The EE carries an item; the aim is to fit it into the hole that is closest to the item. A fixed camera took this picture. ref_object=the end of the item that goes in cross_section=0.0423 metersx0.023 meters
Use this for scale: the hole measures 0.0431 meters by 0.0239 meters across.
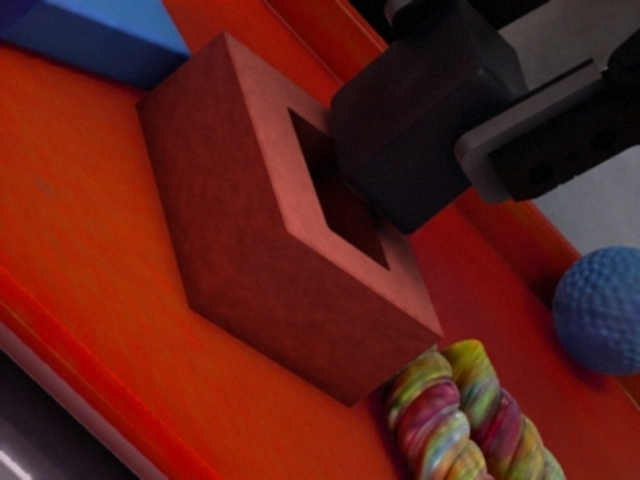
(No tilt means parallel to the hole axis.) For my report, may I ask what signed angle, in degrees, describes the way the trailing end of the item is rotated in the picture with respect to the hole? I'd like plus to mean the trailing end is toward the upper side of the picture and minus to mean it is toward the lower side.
+1.7°
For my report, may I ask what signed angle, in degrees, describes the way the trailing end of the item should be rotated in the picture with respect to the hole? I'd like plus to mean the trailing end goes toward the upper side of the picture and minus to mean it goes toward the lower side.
-1.7°
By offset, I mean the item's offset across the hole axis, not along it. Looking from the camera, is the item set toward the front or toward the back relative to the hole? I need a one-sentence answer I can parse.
It is set toward the back.
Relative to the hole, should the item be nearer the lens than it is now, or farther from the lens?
Nearer
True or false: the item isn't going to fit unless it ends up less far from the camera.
True
